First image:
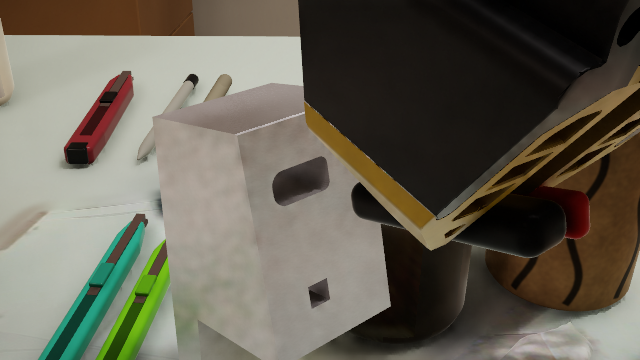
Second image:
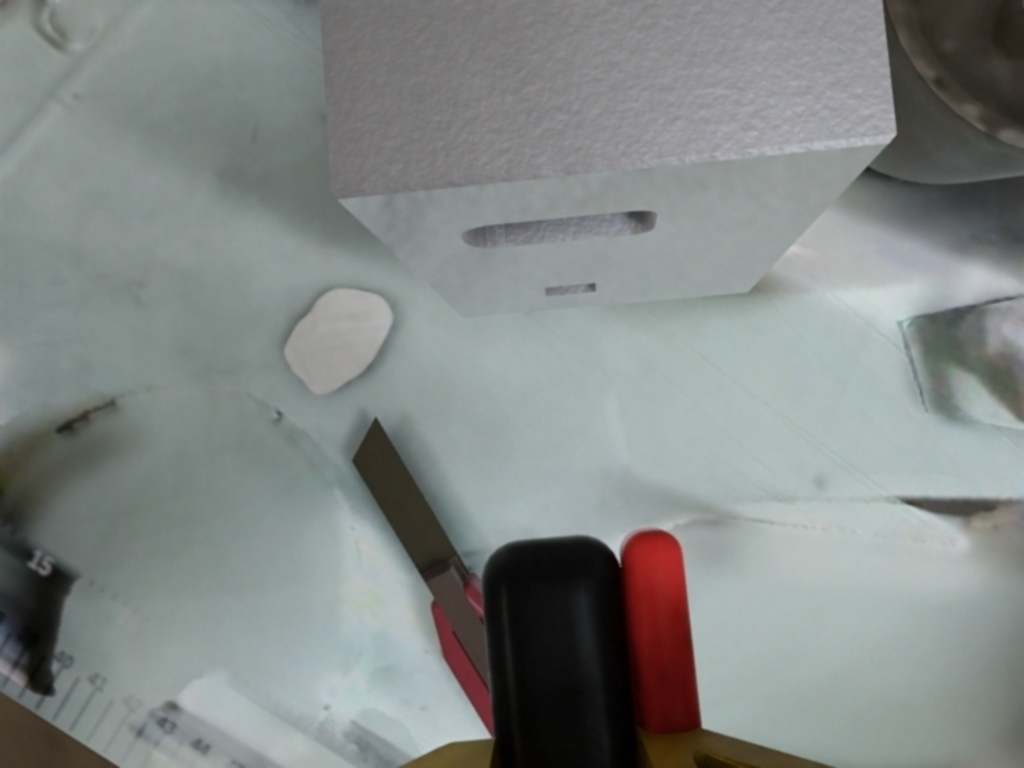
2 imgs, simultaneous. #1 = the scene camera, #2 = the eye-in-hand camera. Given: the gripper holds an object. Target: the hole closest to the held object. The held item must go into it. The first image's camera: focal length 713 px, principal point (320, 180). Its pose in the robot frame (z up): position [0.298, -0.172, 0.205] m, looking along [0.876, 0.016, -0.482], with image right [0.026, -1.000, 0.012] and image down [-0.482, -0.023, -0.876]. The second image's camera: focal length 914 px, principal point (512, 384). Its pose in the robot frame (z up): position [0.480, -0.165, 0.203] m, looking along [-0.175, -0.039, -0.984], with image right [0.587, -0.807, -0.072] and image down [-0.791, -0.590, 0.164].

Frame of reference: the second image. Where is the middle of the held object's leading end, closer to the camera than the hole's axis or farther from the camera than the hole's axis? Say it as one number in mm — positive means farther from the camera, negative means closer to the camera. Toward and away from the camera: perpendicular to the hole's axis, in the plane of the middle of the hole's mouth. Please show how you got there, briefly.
The second image: leading end at (580, 534), hole at (558, 230)
The first image: leading end at (374, 190), hole at (301, 181)
Let g be the gap along the axis, d the offset away from the second image's camera, and s the offset to the right in the second image
s ≈ -0.2 mm
In the second image it looks 30.1 mm out along the axis: 0.97 g + 0.23 d = 30.1
In the first image it looks -2.7 mm across the axis (down is positive): 0.88 d - 0.48 s = -2.7
Solving: g = 31.8 mm, d = -3.2 mm
Final answer: -3.2
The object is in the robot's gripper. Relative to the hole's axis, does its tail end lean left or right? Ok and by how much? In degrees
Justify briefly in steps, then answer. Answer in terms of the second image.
Leading end at (580, 534)
20 mm back along its center line: (600, 740)
If it were straight, that would be at (596, 738)
The difference has a component of 3.6 px right
At about 10.21 px/mm, that's 3.6 / 10.21 = 0.4 mm
Its tail end leans asin(0.4 / 20) = 1° that way, so its leading end points left
Final answer: Right, 1°
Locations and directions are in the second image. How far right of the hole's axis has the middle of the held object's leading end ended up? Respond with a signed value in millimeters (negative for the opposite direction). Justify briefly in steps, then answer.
Leading end at (580, 534), hole at (558, 230)
Gap along the axis ≈ 31.7 mm
Pushed straight in, it lands at (555, 223)
Its miss has a component of 1.9 px left
Scale that way ≈ 9.58 px/mm
Offset = 1.9 / 9.58 = 0.2 mm
Final answer: -0.2
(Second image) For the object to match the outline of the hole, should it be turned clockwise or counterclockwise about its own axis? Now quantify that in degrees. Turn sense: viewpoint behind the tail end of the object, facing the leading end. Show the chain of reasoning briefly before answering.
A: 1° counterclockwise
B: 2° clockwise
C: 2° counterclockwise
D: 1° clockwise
Across its leading end, its midline runs from (487, 542) to (674, 526)
Matched to the hole, that would run from (487, 542) to (675, 526)
So it's rolled about 2° clockwise
Final answer: C
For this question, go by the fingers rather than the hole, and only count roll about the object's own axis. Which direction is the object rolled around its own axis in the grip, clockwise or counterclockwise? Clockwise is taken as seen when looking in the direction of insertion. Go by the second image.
Counterclockwise
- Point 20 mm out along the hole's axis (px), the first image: (346, 193)
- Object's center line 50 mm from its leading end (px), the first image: (546, 223)
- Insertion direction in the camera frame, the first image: [-0.63, -0.16, 0.76]
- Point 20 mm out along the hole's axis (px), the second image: (573, 418)
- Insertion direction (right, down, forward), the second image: [-0.07, -0.99, 0.08]
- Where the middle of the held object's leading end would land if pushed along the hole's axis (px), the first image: (299, 171)
